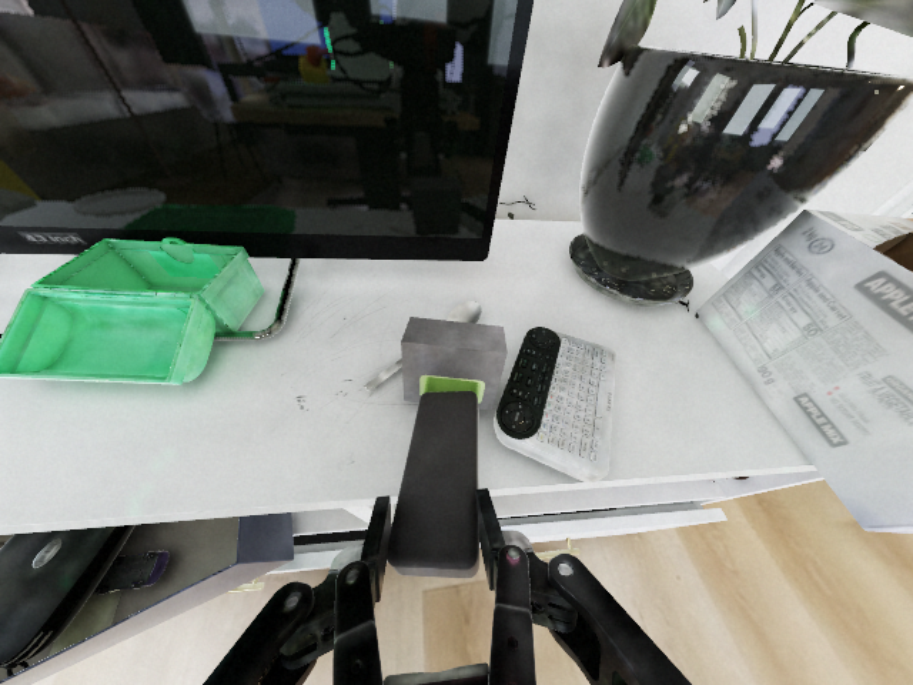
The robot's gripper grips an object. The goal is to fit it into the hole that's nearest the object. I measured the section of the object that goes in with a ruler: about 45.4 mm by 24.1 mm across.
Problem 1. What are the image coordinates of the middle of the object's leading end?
(450, 399)
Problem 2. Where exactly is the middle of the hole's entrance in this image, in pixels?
(451, 390)
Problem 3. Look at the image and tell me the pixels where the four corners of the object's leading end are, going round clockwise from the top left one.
(423, 390), (474, 389), (476, 407), (428, 408)
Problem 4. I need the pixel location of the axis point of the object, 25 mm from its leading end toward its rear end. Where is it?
(447, 425)
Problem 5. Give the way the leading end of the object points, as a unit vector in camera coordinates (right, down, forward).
[0.06, -0.61, 0.79]
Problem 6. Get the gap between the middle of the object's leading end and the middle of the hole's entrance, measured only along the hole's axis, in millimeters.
5.9
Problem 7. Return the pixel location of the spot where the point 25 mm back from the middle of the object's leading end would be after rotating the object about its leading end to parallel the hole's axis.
(447, 425)
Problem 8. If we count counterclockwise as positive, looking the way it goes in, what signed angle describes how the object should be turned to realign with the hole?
-11.1°
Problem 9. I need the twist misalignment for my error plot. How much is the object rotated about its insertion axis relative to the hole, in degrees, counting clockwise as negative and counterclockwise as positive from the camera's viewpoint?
11.1°
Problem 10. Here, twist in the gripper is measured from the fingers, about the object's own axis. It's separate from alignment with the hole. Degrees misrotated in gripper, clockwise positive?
-8.7°
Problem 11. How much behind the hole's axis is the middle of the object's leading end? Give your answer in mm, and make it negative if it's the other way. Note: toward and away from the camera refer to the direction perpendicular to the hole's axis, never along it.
4.6
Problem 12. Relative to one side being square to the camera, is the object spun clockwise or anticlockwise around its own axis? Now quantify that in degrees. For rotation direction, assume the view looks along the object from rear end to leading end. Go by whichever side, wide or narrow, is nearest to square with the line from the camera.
10.8° anticlockwise
